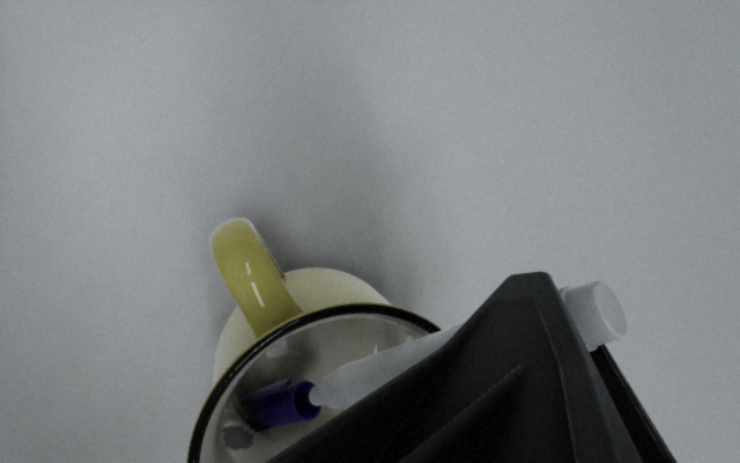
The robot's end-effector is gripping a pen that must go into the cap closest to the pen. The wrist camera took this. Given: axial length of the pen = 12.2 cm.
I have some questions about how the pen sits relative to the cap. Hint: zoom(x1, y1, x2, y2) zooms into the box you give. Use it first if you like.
zoom(240, 340, 360, 460)
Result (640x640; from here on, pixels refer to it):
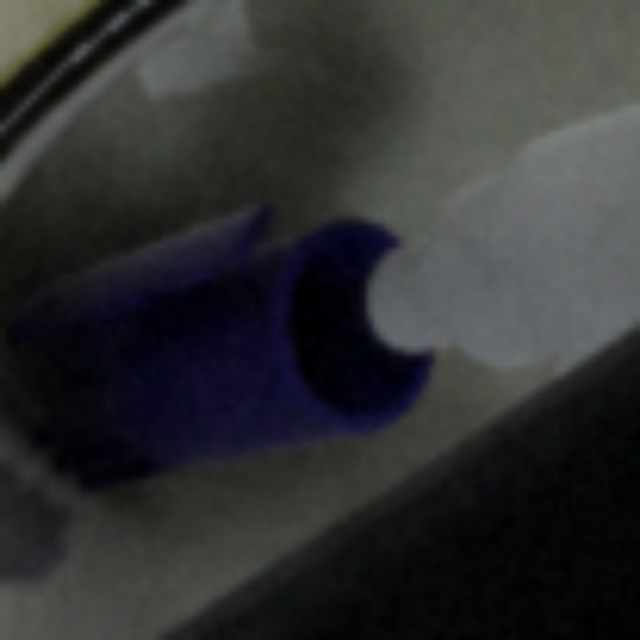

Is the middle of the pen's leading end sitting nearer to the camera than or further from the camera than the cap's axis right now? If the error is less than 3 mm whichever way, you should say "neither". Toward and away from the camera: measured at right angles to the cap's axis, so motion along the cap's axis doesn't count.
nearer

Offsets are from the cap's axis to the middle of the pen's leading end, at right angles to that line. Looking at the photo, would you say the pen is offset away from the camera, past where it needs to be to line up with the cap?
No

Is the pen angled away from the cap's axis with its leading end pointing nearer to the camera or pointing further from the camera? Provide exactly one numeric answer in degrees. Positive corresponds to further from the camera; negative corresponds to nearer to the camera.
5

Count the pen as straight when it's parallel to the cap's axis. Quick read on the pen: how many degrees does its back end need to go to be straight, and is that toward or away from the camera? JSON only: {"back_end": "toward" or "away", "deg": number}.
{"back_end": "away", "deg": 5}
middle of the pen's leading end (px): (355, 315)
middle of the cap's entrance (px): (358, 323)
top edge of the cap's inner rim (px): (341, 235)
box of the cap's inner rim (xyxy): [287, 234, 426, 415]
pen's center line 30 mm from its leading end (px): (594, 244)
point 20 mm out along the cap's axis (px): (523, 278)
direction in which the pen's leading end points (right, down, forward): [-0.63, 0.42, 0.66]
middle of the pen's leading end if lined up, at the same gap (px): (401, 311)
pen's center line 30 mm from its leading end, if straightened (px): (621, 241)
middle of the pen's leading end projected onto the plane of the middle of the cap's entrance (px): (312, 327)
